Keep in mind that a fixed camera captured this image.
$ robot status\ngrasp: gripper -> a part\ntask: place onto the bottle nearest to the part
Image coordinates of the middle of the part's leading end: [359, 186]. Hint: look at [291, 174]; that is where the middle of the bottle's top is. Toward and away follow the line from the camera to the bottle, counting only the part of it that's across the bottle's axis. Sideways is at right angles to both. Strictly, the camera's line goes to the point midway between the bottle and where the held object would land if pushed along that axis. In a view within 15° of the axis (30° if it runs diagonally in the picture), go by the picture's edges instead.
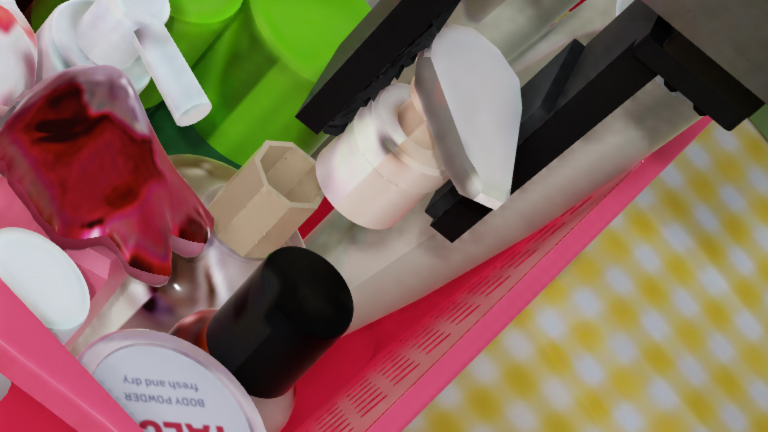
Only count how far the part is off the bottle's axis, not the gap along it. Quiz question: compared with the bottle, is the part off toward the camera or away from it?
Toward it
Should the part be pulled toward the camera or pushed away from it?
pushed
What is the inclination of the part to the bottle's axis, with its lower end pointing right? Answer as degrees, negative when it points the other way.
0
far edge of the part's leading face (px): [381, 162]
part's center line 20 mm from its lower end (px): [408, 135]
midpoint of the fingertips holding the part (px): [397, 140]
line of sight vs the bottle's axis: 50°
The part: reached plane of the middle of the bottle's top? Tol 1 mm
no
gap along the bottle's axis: 17 mm
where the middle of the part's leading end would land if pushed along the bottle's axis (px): [320, 226]
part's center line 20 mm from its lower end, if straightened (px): [408, 136]
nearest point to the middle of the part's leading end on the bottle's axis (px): [330, 133]
